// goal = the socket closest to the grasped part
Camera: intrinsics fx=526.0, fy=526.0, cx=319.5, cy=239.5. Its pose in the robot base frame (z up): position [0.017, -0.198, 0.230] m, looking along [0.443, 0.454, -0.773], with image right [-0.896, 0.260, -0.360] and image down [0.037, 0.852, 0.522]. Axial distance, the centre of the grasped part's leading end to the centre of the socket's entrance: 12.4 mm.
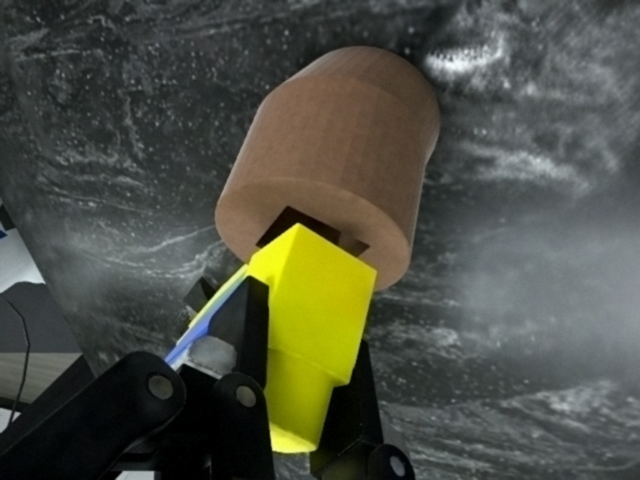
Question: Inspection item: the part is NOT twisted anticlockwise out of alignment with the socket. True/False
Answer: True
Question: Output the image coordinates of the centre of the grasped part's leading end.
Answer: (312, 263)
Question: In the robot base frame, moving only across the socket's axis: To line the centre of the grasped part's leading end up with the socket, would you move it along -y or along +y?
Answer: +y
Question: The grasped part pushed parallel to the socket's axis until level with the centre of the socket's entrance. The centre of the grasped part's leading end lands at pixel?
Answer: (321, 232)
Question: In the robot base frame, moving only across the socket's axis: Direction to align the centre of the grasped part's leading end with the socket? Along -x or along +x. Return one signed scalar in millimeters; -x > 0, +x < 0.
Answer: -7.5
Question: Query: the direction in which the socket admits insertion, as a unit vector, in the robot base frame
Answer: [0.00, -0.38, -0.92]
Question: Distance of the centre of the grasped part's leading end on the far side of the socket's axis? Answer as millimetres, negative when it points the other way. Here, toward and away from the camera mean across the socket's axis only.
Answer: -10.2
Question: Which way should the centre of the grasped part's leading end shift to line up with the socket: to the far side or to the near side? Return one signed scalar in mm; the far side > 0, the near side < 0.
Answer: 10.2
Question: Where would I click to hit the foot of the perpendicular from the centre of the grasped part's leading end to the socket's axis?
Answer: (301, 275)
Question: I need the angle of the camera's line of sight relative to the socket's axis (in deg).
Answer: 58
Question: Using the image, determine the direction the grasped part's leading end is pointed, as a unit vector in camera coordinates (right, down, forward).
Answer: [0.26, -0.80, 0.54]
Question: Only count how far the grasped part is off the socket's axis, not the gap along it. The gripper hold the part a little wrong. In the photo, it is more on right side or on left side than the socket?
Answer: Right side
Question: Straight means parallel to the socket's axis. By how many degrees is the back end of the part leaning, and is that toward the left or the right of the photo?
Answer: 2°, toward the left.
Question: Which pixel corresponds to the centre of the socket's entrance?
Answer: (310, 245)
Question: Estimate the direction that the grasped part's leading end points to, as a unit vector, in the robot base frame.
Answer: [-0.02, -0.37, -0.93]
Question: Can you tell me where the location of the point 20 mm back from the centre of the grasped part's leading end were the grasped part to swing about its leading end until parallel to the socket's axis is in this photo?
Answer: (297, 317)
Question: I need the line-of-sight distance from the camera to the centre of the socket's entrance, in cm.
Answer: 18.7 cm
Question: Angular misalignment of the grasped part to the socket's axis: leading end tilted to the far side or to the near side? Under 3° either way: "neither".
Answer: neither
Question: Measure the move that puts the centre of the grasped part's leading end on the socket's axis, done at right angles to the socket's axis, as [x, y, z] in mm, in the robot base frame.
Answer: [7.5, 6.8, -2.8]
